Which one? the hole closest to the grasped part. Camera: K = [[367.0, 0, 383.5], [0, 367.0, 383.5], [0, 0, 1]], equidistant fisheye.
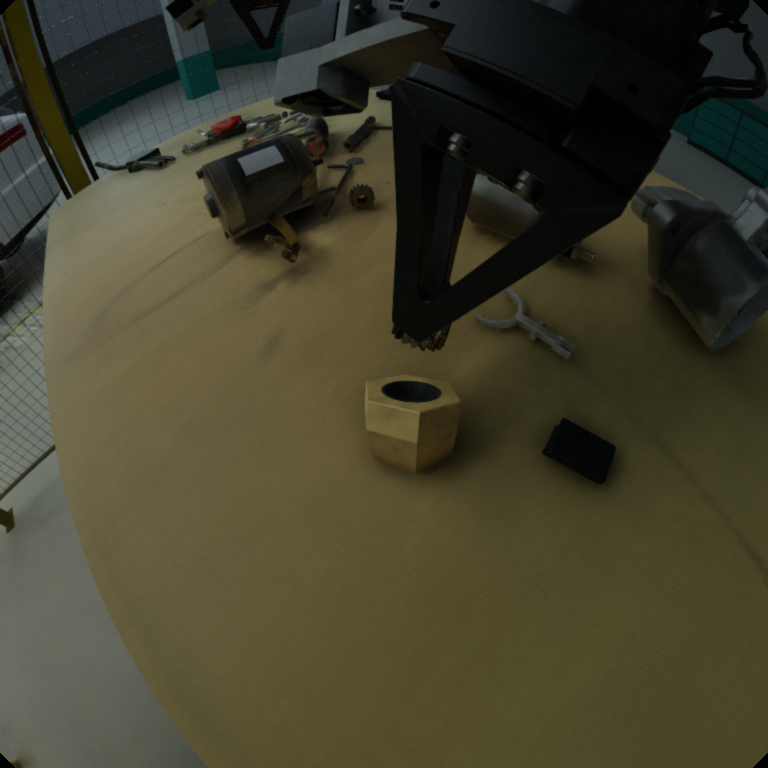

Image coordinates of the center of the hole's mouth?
(411,390)
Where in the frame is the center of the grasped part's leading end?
(417,337)
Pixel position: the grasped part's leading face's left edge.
(391,330)
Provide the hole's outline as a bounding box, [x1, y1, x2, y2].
[384, 381, 438, 401]
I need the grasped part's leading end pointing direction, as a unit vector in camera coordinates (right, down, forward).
[-0.24, 0.82, 0.52]
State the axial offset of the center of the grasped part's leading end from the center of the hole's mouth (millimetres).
21.2
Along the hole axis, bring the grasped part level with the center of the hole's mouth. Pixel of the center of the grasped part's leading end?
(414,389)
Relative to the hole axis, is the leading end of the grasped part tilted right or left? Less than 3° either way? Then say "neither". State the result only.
left
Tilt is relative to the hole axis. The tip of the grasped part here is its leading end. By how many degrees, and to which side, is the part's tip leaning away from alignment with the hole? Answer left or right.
13 degrees, left
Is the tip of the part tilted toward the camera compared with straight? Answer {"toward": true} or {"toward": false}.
{"toward": false}
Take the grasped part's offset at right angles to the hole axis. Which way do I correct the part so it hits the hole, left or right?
left
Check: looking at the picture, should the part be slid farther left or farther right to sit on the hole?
Farther left
